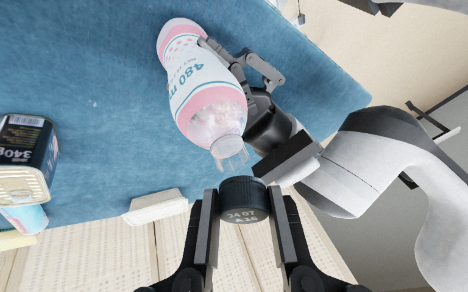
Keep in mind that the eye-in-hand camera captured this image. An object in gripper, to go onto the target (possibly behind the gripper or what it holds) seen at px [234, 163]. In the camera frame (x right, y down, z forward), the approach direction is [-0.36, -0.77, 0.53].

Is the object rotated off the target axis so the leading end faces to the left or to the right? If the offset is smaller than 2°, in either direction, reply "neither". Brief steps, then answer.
Leading end at x=242, y=187
10 mm back along its center line: x=242, y=202
If it were straight, that would be at x=248, y=202
The difference has a component of 5.2 px to the left
At about 1.61 px/mm, that's 5.2 / 1.61 = 3.2 mm
Its back end leans asin(3.2 / 10) = 19° that way, so its leading end points to the right
Answer: Right
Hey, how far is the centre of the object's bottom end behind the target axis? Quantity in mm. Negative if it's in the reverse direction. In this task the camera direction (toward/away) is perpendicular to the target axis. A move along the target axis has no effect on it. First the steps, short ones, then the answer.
Leading end at x=242, y=187, target at x=234, y=163
Gap along the axis ≈ 19.4 mm
Pushed straight on, it lands at x=231, y=163
Its miss has a component of 1.0 px toward the viewer
Scale that way ≈ 0.62 px/mm
Offset = 1.0 / 0.62 = 1.6 mm
Answer: -1.6
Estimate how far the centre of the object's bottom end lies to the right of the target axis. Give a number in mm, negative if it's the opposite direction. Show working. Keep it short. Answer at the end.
Leading end at x=242, y=187, target at x=234, y=163
Gap along the axis ≈ 19.4 mm
Pushed straight on, it lands at x=231, y=163
Its miss has a component of 2.4 px to the left
Scale that way ≈ 1.38 px/mm
Offset = 2.4 / 1.38 = 1.7 mm
Answer: -1.7
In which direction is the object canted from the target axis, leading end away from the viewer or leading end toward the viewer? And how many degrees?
Away, 12°
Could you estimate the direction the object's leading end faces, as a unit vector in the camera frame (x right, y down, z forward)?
[0.00, -0.74, 0.67]
